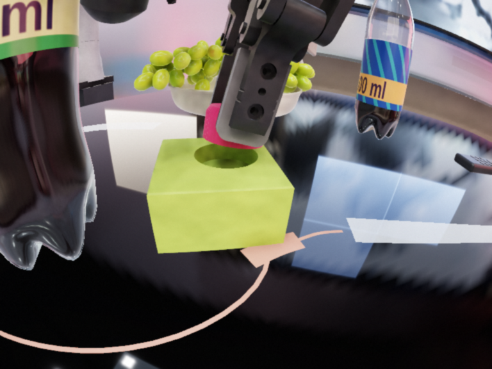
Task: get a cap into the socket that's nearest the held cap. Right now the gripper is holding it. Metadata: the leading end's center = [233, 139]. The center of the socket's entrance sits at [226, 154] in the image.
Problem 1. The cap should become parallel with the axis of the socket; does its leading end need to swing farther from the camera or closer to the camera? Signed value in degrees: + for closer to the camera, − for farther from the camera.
-6
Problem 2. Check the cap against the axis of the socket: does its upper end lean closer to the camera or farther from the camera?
Farther
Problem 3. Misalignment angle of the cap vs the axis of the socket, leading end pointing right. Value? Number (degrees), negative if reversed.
-6
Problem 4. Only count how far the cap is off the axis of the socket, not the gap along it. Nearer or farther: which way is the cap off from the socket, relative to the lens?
Farther
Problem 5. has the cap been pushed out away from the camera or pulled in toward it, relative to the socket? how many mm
pushed out away from the camera, 3.8 mm
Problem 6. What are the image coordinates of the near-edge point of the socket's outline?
[225, 168]
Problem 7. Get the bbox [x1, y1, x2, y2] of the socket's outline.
[193, 143, 258, 168]
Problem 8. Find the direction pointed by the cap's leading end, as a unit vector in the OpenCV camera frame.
[-0.17, 0.90, 0.40]
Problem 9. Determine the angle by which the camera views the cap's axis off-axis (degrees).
76 degrees
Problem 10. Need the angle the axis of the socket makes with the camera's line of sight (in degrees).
67 degrees
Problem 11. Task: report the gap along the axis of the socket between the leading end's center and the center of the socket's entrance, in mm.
6.5 mm
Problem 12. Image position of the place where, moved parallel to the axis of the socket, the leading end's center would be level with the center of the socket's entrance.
[232, 151]
